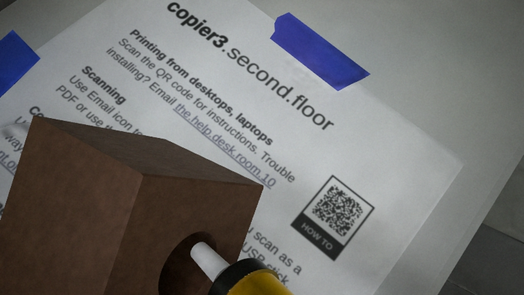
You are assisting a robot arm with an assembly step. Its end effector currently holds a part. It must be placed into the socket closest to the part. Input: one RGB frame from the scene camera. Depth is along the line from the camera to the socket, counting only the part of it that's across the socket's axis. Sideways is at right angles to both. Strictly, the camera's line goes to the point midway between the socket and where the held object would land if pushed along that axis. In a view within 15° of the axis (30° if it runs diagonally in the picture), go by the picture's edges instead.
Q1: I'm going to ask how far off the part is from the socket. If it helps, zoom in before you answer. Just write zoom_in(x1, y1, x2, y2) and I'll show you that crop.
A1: zoom_in(70, 125, 240, 295)
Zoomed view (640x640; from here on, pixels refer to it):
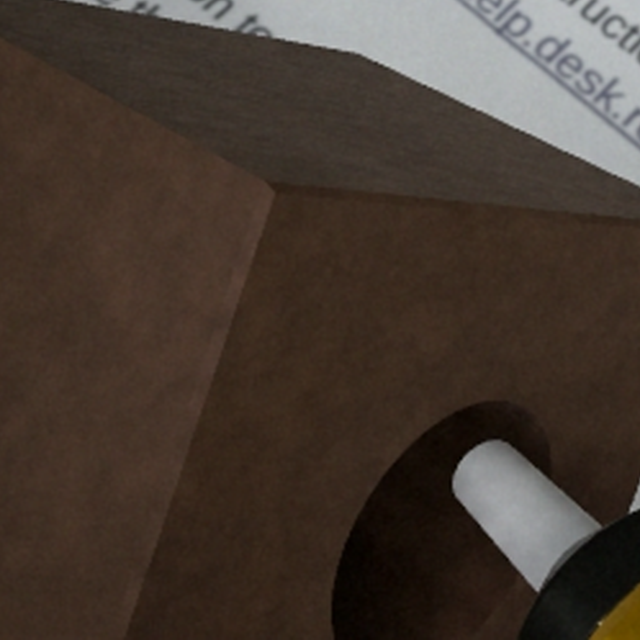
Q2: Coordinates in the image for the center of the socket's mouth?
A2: (447, 540)
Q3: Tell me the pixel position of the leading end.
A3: (481, 468)
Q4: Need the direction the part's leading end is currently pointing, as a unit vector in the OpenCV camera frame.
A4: [-0.62, -0.44, 0.65]
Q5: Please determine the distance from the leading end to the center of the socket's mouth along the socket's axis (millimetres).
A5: 1
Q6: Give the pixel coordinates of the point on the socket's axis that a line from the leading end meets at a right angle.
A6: (457, 546)
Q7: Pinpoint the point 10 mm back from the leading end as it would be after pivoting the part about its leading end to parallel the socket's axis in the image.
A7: (580, 528)
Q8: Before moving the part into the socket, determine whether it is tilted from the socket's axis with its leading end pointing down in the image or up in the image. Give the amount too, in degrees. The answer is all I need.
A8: 11 degrees up
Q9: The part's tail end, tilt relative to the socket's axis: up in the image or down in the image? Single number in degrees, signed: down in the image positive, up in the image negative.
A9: 11
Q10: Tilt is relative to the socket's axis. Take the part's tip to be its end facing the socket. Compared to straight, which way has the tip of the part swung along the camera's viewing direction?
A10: Away from the camera
